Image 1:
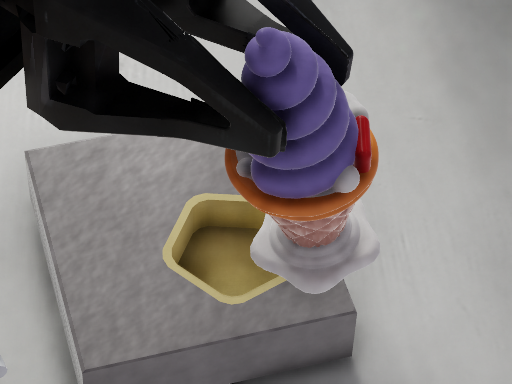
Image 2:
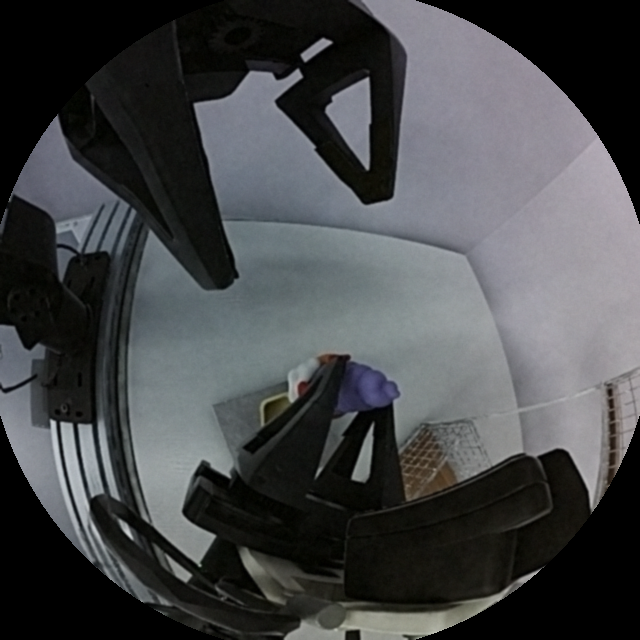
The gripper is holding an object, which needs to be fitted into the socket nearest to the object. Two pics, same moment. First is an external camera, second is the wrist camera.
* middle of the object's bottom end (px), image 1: (315, 241)
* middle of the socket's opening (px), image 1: (234, 244)
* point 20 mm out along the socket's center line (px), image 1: (234, 207)
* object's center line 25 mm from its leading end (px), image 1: (308, 192)
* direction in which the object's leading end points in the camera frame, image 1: [0.11, 0.65, 0.76]
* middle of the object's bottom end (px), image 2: (309, 385)
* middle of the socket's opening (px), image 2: (284, 417)
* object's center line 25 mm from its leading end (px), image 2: (319, 385)
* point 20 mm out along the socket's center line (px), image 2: (288, 417)
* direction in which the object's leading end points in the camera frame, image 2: [-0.35, 0.26, 0.90]
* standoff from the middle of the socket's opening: 27.1 mm
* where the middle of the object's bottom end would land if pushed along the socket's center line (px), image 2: (301, 389)
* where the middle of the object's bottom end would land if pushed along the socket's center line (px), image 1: (311, 291)

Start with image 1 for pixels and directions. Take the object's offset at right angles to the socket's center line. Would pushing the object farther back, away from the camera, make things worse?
No

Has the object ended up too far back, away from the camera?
No

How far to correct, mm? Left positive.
27.4 mm

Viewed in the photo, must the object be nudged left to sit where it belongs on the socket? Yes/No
Yes

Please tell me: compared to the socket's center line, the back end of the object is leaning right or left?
left

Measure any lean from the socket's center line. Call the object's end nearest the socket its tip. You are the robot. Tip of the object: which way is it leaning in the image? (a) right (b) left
a

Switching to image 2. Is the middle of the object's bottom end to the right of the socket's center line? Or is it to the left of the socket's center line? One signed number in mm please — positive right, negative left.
16.1

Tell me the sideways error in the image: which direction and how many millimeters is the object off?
Right, 16.1 mm

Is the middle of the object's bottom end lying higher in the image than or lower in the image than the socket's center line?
higher

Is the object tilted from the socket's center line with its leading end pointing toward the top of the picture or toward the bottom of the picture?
up

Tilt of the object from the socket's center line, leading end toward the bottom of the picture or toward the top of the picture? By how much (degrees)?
8° up
